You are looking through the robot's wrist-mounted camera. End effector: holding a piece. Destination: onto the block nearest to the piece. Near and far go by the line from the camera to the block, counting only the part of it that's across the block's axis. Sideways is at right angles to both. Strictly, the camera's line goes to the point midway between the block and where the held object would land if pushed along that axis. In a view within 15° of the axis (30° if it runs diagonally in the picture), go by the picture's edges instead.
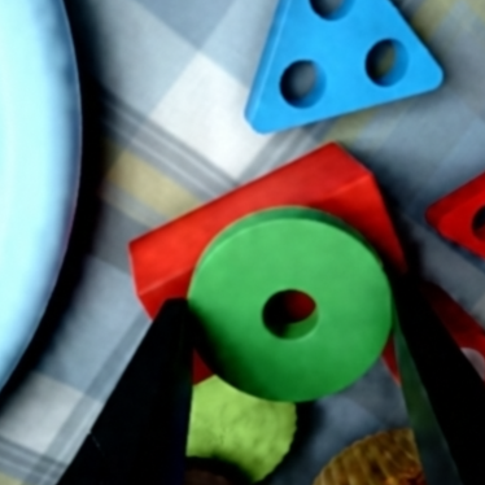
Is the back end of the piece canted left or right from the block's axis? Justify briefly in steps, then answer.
Leading end at [290, 298]
10 mm back along its center line: [290, 320]
If it were straight, that would be at [303, 320]
The difference has a component of 10.9 px left
At about 4.81 px/mm, that's 10.9 / 4.81 = 2.3 mm
Its back end leans asin(2.3 / 10) = 13° that way, so its leading end points right
Answer: Left
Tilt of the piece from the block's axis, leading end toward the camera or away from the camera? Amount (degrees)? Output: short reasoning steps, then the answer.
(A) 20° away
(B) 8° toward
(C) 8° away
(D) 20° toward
Leading end at [290, 298]
10 mm back along its center line: [290, 320]
If it were straight, that would be at [303, 320]
The difference has a component of 5.4 px toward the camera
At about 3.99 px/mm, that's 5.4 / 3.99 = 1.4 mm
Its back end leans asin(1.4 / 10) = 8° that way, so its leading end points away from the camera
Answer: C
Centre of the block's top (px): [281, 282]
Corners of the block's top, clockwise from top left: [132, 293], [373, 171], [412, 273], [192, 390]
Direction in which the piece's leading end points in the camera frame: [-0.05, -0.32, 0.95]
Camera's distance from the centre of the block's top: 16.9 cm
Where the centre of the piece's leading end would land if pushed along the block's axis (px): [282, 283]
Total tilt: 15°
